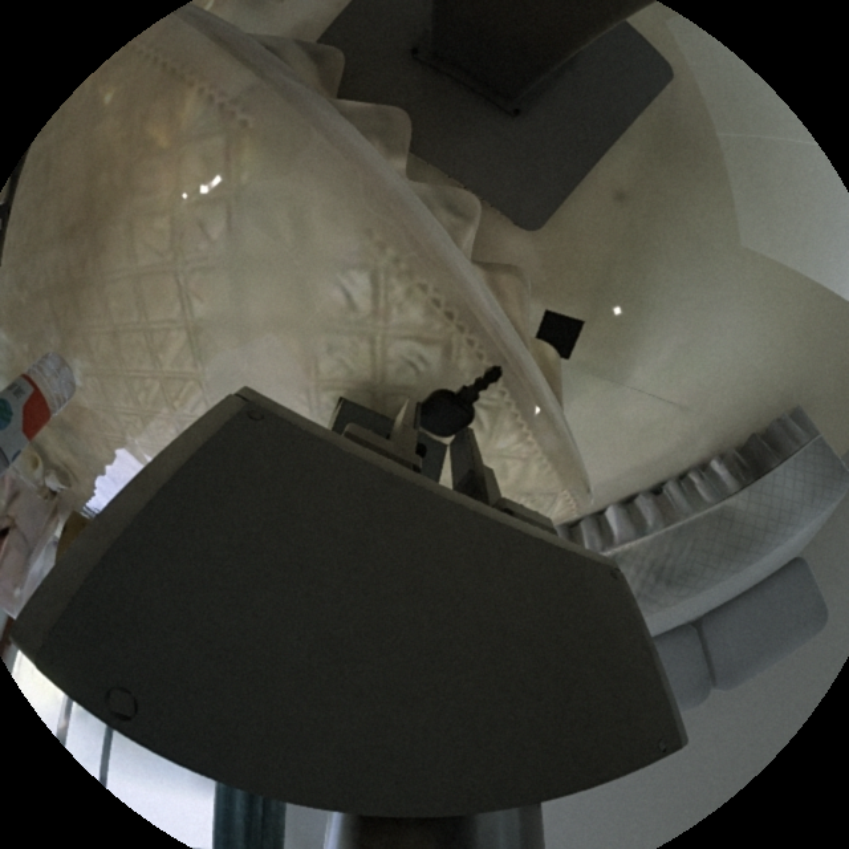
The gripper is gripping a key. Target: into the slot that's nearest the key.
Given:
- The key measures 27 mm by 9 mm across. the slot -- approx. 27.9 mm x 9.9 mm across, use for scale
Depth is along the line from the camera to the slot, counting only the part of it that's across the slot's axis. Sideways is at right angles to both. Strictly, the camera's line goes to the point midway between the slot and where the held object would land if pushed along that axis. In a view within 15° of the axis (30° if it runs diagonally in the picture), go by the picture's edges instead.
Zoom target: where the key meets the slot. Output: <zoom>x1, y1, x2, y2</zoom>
<zoom>360, 360, 540, 540</zoom>
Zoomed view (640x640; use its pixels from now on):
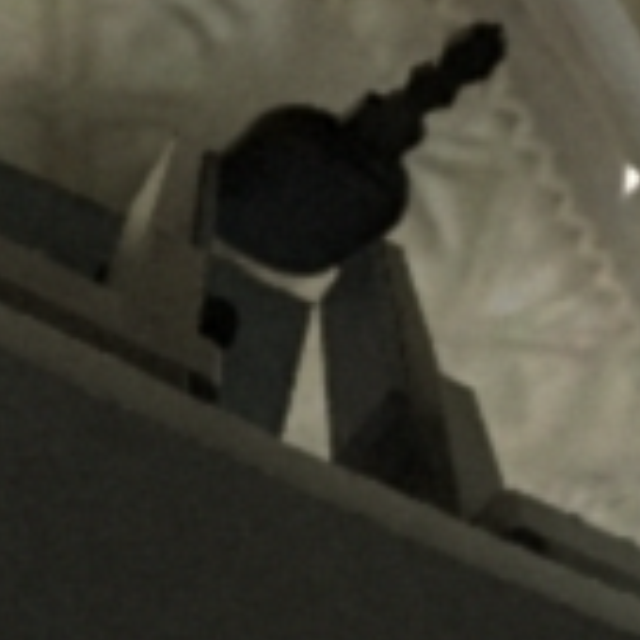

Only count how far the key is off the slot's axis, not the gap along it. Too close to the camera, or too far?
Too far.

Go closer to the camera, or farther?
Closer.

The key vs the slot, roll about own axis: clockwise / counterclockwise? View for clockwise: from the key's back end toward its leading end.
Clockwise

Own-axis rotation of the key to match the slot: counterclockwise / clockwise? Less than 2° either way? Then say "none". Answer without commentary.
Counterclockwise

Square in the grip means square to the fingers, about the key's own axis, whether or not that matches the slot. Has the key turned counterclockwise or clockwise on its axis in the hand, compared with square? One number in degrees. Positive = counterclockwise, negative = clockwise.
-1

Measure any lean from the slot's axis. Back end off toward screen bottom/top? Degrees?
Toward screen top, 4°

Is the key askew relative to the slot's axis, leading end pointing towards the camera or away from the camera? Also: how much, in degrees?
Towards, 4°

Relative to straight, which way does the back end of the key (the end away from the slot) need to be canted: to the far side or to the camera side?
Camera side

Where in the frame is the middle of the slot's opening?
x=167, y=303

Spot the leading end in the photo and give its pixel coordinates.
x=242, y=239

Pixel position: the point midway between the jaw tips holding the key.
x=269, y=229

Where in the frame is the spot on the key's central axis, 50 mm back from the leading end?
x=418, y=99

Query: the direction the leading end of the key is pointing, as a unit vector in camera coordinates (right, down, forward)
[-0.45, 0.37, 0.81]

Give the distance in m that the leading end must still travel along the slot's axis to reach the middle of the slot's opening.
0.0198 m

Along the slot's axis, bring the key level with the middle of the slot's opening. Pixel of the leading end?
x=192, y=270

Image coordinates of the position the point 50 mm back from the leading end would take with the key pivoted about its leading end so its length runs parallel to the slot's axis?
x=417, y=131
